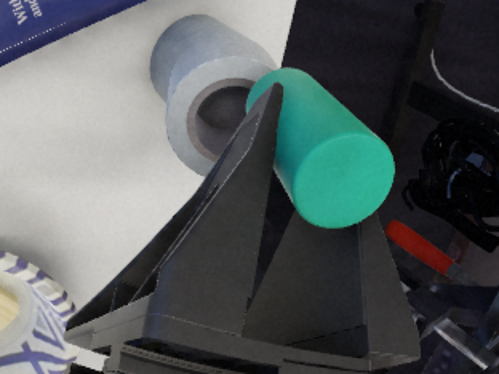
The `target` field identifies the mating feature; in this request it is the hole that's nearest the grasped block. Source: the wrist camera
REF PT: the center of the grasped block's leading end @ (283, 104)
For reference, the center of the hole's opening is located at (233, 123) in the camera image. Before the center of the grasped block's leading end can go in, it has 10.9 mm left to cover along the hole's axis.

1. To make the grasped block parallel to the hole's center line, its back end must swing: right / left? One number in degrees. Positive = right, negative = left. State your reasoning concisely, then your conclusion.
Leading end at (283, 104)
50 mm back along its center line: (332, 164)
If it were straight, that would be at (319, 165)
The difference has a component of 13.7 px right
At about 3.59 px/mm, that's 13.7 / 3.59 = 3.8 mm
Its back end leans asin(3.8 / 50) = 4° that way, so its leading end points left
So: -4

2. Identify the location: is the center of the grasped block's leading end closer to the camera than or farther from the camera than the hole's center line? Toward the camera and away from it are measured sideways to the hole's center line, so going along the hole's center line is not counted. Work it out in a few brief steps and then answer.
Leading end at (283, 104), hole at (233, 123)
Gap along the axis ≈ 10.9 mm
Pushed straight in, it lands at (278, 95)
Its miss has a component of 9.5 px closer to the camera
Scale that way ≈ 2.36 px/mm
Offset = 9.5 / 2.36 = 4.0 mm
So: Closer

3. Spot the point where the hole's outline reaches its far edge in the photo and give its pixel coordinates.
(247, 155)

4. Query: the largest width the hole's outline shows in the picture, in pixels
78 px

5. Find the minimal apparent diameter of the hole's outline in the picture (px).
71 px
